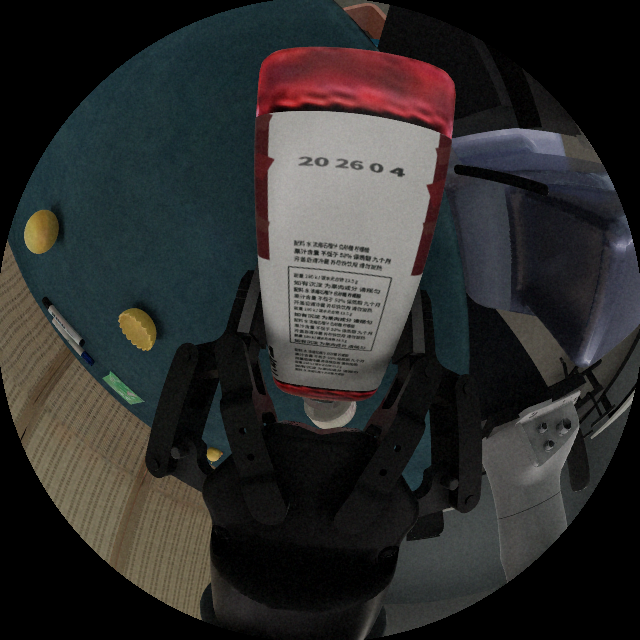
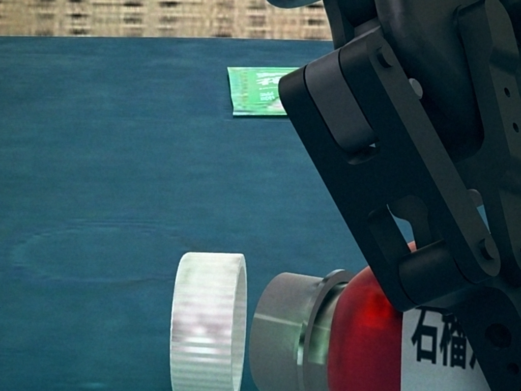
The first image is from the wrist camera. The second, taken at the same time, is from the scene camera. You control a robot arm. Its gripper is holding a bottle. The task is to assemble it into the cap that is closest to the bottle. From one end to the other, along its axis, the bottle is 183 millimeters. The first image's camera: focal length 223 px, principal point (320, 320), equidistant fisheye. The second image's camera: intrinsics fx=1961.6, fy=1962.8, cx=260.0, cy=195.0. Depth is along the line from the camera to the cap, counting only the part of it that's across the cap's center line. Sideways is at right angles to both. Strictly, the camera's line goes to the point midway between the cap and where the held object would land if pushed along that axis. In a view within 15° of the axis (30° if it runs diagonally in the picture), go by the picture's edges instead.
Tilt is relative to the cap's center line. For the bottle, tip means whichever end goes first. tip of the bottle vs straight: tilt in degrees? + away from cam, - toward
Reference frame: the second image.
+22°

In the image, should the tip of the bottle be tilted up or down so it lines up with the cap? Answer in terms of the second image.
down

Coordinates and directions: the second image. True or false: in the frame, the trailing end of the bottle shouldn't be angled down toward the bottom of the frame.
True

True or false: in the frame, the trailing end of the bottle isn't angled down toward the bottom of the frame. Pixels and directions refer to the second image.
False

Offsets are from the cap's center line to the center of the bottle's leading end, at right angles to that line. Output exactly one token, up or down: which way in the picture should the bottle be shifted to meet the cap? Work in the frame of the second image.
up

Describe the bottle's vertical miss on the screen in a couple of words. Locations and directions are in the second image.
Too far down
